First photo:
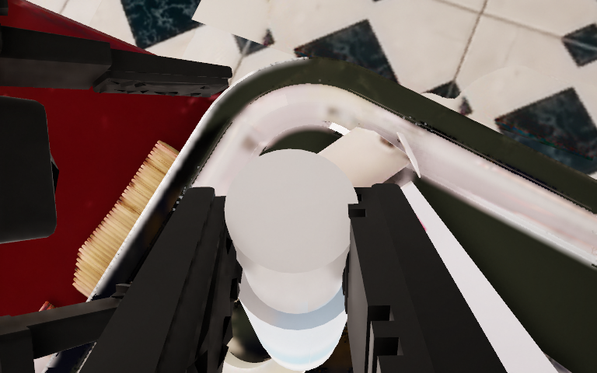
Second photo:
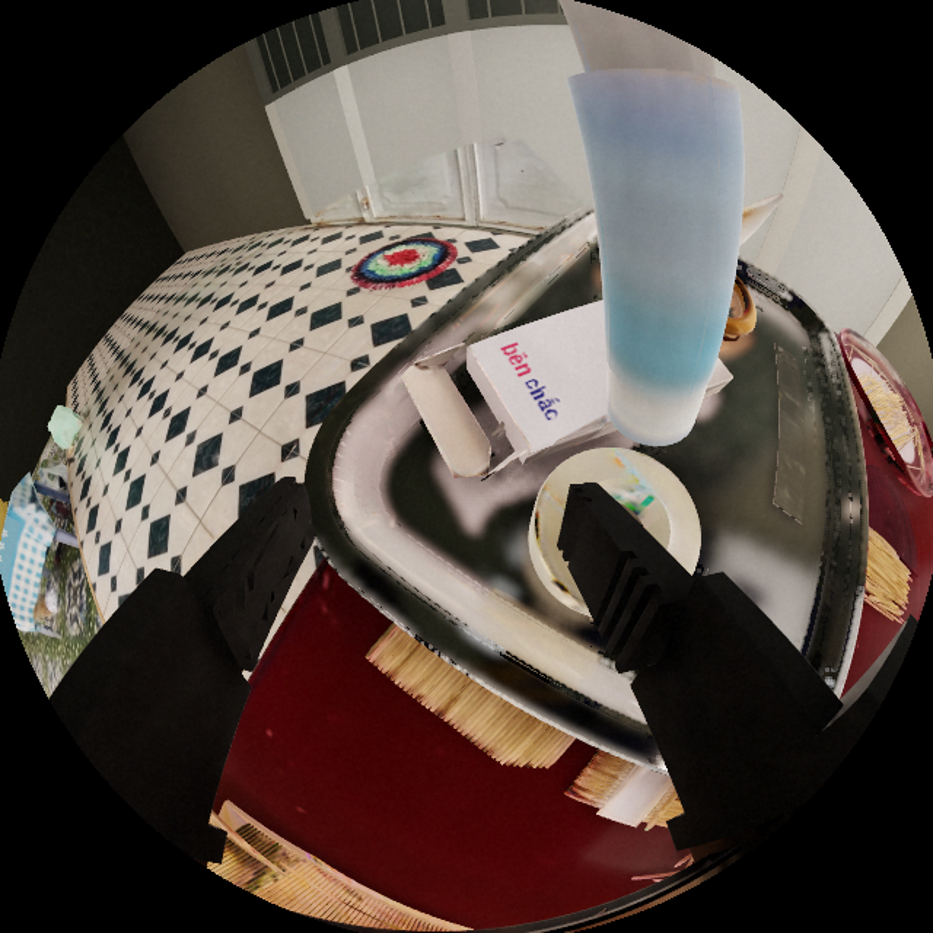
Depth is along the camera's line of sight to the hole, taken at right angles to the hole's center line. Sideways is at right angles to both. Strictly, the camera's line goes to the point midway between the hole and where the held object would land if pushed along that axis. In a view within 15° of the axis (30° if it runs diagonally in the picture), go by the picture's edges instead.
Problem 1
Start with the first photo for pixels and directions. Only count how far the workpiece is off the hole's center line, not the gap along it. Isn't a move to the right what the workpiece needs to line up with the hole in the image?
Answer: No
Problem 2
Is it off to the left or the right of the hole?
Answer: right
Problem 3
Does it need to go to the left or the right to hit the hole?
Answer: left
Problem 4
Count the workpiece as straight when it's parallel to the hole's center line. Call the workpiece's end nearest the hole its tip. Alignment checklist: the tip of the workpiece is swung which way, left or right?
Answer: left
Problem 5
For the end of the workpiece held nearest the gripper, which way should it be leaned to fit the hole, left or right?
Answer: left
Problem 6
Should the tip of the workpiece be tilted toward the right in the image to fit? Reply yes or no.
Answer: yes
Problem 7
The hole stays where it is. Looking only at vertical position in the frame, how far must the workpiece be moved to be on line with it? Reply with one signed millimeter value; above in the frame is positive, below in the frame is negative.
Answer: +0.6 mm
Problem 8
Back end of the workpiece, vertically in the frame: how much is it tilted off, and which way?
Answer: 12.8°, up
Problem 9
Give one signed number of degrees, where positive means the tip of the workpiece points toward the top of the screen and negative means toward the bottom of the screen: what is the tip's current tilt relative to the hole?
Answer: -12.8
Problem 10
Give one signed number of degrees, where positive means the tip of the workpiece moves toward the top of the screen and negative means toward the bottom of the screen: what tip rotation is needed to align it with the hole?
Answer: 12.8
